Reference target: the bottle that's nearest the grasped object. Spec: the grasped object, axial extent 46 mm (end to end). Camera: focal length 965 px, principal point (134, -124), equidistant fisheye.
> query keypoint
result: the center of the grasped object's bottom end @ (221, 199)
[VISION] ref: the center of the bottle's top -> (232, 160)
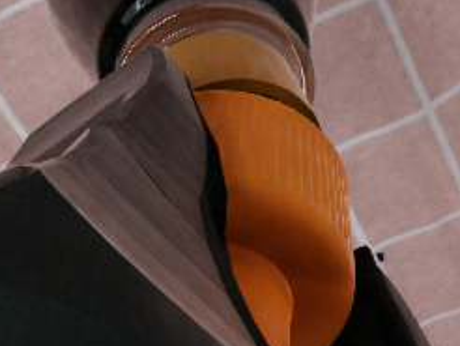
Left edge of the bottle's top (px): (140, 182)
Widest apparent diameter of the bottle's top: 187 px
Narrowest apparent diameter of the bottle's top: 152 px
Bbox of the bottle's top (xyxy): [138, 78, 323, 233]
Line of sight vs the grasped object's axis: 34.4°
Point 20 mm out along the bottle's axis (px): (256, 251)
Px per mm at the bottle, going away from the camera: 6.1
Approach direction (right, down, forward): [-0.06, -0.28, 0.96]
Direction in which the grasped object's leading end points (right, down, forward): [0.12, -0.26, 0.96]
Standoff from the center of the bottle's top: 12 mm
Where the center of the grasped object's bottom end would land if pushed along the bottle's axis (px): (208, 147)
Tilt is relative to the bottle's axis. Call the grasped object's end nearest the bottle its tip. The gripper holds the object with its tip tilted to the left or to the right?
The tip is tilted to the right.
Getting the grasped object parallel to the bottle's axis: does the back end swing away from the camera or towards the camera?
Away
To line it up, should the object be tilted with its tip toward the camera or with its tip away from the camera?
Tilt it 3.5° with its tip toward the camera.
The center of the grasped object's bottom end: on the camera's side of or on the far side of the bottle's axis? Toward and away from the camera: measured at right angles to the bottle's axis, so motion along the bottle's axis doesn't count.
Camera's side
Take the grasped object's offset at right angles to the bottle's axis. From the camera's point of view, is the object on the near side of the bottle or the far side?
The near side.
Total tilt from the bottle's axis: 10.3°
